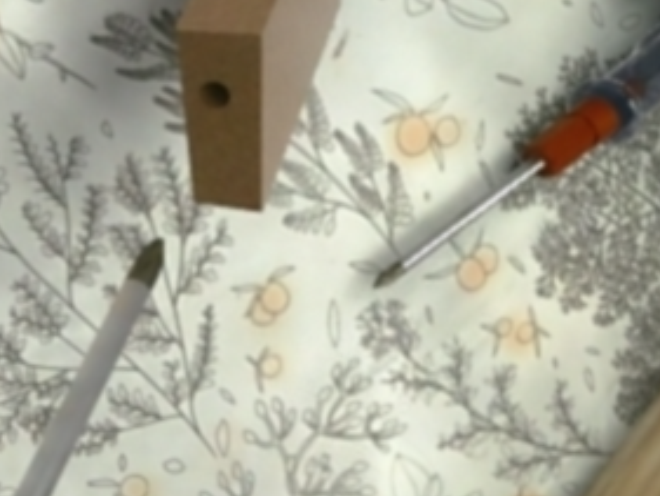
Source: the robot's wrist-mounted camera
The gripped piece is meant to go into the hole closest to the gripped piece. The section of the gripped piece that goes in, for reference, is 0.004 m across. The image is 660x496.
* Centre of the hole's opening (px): (214, 95)
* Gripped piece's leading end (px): (161, 239)
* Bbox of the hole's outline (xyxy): [199, 81, 230, 108]
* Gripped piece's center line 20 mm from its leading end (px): (102, 355)
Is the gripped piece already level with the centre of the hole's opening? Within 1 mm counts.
No
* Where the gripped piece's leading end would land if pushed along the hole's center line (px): (223, 99)
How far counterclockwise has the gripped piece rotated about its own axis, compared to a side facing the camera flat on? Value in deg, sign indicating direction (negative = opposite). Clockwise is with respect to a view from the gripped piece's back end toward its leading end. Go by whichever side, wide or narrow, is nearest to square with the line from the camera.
24
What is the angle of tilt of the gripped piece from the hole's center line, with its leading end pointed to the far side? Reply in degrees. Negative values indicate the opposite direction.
-3
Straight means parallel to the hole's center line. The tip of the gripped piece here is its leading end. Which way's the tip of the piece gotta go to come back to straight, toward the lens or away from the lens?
Away
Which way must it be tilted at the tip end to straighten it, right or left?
left
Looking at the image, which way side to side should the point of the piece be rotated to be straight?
Left
